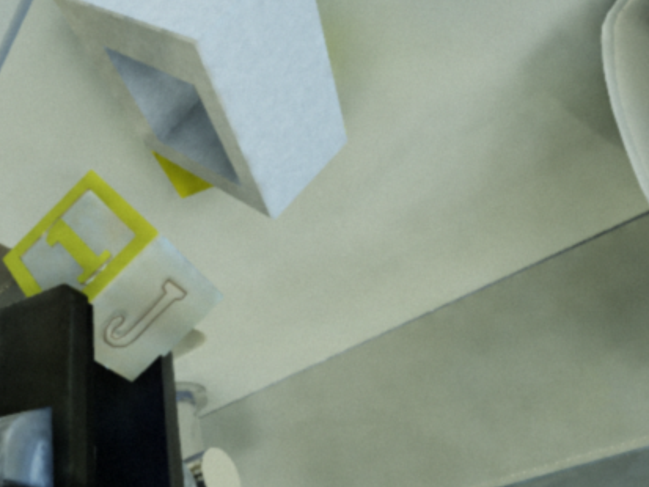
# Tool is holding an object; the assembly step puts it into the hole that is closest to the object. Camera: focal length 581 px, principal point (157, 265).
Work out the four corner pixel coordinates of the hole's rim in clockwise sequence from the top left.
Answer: (101, 45), (193, 83), (243, 187), (159, 142)
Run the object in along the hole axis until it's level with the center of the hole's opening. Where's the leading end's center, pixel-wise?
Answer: (233, 155)
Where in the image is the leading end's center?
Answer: (158, 233)
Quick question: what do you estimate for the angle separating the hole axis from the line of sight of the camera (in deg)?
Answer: 72
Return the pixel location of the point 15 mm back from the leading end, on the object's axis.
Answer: (113, 280)
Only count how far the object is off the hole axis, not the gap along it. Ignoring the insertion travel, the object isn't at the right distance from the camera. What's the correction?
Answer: Move it farther from the camera.
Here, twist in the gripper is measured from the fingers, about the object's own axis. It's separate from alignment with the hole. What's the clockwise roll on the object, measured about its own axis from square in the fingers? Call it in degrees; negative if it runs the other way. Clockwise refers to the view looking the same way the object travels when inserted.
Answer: -3
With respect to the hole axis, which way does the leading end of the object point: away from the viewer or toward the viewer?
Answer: toward
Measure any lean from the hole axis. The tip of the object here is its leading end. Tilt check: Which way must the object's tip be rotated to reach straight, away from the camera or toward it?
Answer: The tip must be rotated 9° away from the camera.
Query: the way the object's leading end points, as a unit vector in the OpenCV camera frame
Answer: [0.69, -0.72, -0.03]
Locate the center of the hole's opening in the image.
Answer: (173, 117)
